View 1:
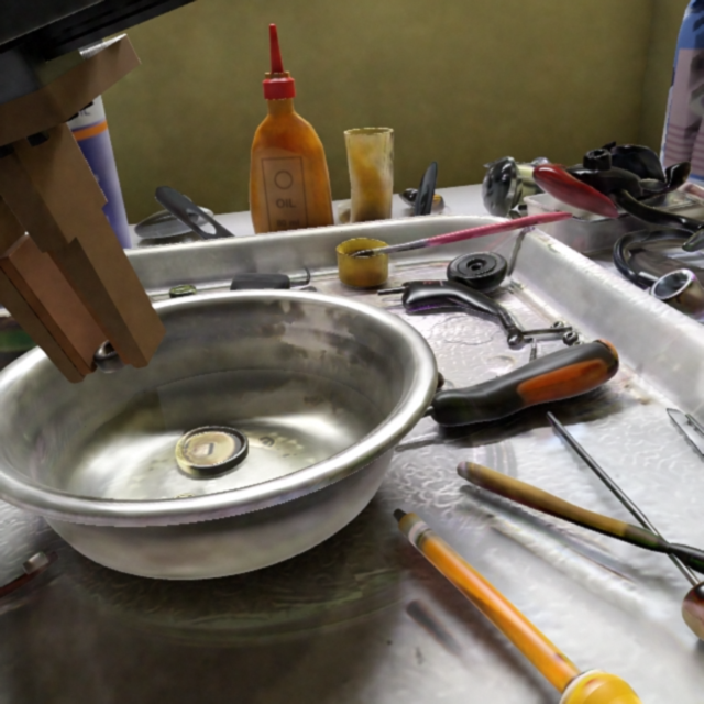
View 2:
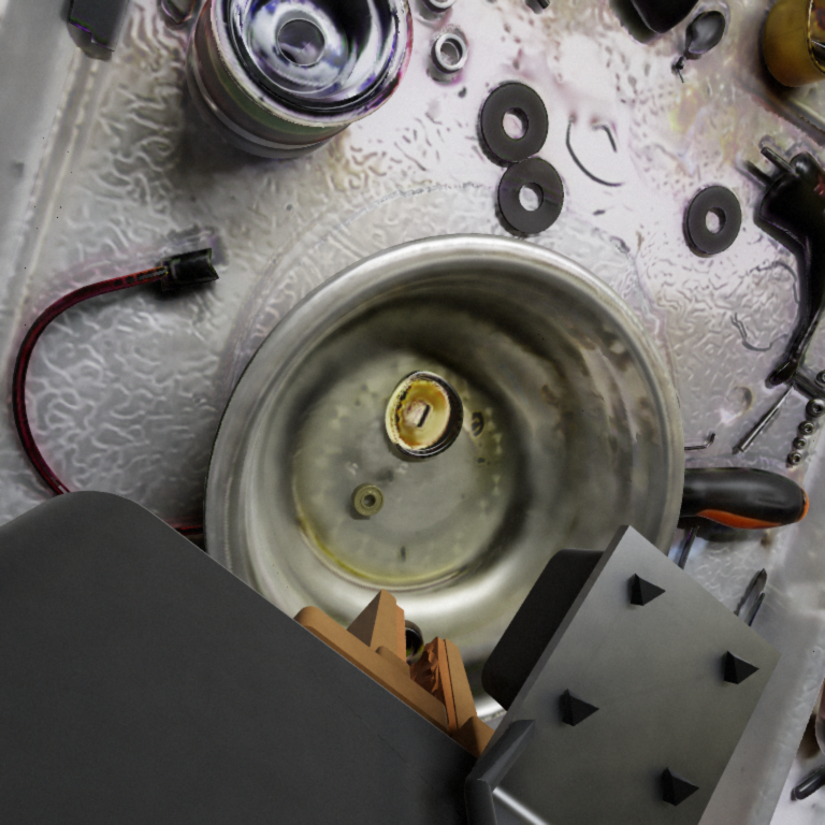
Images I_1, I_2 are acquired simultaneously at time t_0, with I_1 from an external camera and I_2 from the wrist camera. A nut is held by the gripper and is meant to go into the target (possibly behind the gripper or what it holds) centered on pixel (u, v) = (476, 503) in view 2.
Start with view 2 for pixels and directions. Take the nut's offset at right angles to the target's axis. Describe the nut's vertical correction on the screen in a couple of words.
Move it up

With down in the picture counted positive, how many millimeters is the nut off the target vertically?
23.6 mm

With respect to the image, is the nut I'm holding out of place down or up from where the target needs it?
down

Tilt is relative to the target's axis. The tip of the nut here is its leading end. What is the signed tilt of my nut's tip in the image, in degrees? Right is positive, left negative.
20°

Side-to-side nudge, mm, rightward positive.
29.1 mm

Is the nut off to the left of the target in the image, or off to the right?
It's off to the left.

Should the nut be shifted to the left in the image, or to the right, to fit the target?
It should be shifted to the right.
